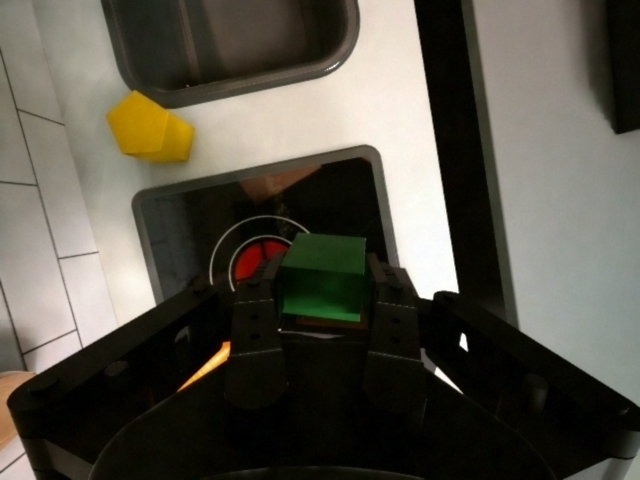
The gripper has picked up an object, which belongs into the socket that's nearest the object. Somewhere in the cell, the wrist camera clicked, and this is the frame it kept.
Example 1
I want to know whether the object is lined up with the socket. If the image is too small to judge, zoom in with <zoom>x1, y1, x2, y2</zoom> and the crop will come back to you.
<zoom>190, 180, 440, 430</zoom>
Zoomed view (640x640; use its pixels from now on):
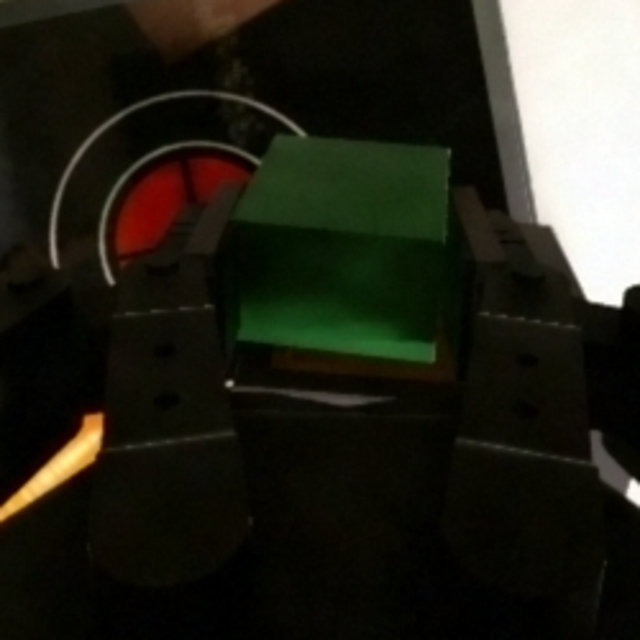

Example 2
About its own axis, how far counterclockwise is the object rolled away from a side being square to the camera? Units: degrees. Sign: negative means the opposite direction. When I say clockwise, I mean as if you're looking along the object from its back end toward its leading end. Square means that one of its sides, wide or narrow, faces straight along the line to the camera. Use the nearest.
-6.9
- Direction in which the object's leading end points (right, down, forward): [-0.02, 0.91, 0.42]
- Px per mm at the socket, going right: 4.7

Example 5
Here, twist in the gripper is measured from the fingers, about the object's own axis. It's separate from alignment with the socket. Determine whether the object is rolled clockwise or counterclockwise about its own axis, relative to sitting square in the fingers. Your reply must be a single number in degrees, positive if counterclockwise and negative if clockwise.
-7.7
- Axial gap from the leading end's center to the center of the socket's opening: 4.9 mm
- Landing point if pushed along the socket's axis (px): (344, 312)
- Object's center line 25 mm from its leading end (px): (349, 184)
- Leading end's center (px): (346, 292)
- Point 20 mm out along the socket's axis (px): (398, 223)

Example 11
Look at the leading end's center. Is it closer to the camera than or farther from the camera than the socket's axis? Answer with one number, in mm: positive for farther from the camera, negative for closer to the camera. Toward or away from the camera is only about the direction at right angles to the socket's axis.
-4.2

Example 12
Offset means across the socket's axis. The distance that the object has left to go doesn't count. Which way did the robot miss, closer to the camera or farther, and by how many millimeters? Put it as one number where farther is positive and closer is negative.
-4.2 mm
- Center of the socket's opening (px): (388, 305)

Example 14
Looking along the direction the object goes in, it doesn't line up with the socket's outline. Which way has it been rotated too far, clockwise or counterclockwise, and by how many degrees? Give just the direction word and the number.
clockwise 7.2

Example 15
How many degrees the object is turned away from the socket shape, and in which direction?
7.2° clockwise

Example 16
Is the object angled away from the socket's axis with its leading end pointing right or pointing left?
Right

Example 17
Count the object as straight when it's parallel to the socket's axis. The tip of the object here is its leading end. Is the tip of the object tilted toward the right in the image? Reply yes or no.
yes

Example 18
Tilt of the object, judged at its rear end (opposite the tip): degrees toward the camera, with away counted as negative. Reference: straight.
2.1°

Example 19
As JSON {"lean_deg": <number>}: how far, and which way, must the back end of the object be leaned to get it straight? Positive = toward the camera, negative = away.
{"lean_deg": -2.1}
